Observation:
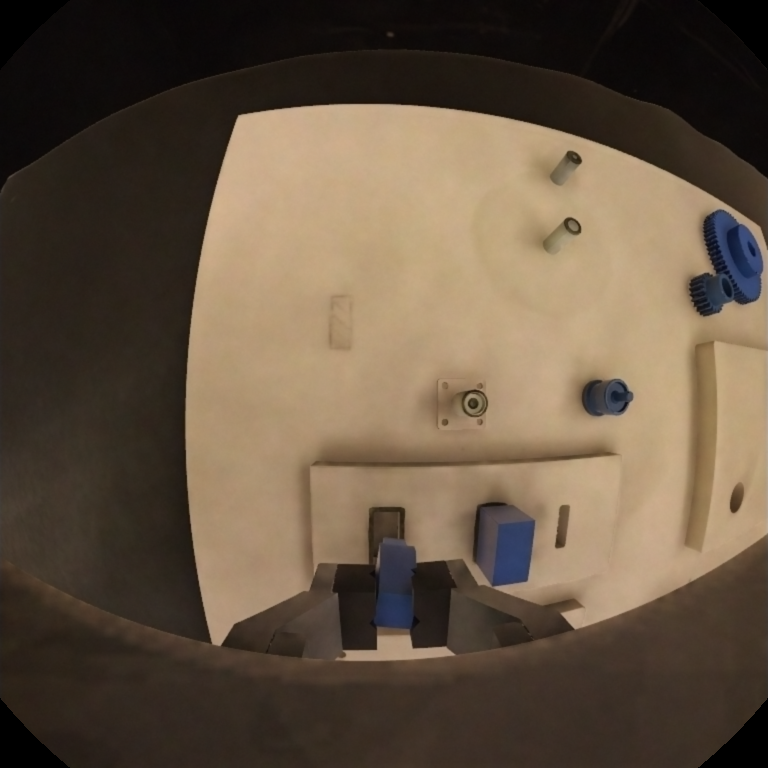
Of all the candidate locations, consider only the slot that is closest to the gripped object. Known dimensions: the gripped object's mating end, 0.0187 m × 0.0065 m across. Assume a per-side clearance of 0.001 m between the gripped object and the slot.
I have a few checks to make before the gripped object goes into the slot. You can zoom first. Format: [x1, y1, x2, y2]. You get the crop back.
[320, 480, 480, 640]
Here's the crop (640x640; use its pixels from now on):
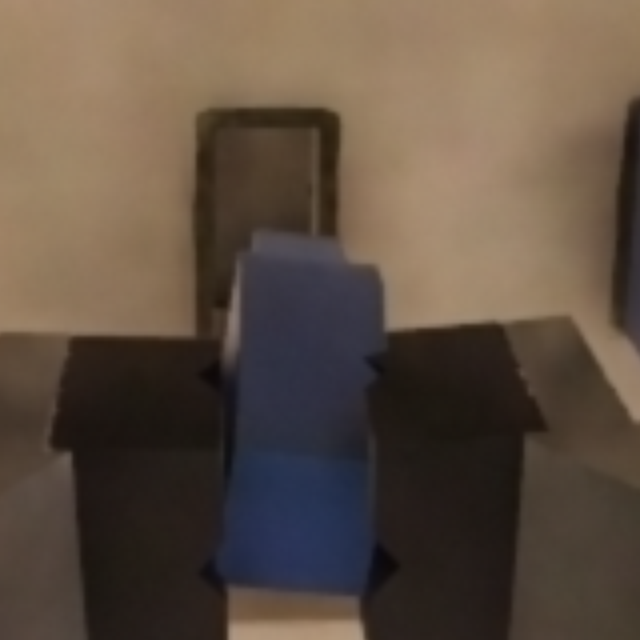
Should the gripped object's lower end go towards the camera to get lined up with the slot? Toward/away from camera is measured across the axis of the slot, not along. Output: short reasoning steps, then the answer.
Leading end at (280, 344), slot at (266, 242)
Gap along the axis ≈ 11.7 mm
Pushed straight in, it lands at (273, 283)
Its miss has a component of 41.4 px away from the camera
Scale that way ≈ 10.76 px/mm
Offset = 41.4 / 10.76 = 3.8 mm
So: yes
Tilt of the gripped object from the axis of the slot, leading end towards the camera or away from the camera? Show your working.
If it were straight, the gripped object would be seen about 27° from end-on
It's seen about 25° from end-on
Its tail end leans 27 - 25 = 2° towards the camera, so its leading end points away from the camera
So: away
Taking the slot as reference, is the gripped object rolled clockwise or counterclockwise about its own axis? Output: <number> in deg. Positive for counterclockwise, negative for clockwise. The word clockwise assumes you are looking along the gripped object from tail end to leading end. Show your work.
Across its leading end, its midline runs from (236, 339) to (323, 348)
Matched to the slot, that would run from (236, 344) to (323, 343)
So it's rolled about 8° clockwise
So: -8
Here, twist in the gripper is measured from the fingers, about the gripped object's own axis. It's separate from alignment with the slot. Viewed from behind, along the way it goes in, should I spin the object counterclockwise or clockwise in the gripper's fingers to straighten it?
counterclockwise
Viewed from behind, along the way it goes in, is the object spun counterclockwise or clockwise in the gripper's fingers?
clockwise
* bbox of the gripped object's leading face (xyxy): [219, 227, 342, 451]
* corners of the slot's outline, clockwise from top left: (213, 126), (321, 126), (316, 349), (213, 350)
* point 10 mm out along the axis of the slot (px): (271, 291)
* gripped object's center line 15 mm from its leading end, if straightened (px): (290, 442)
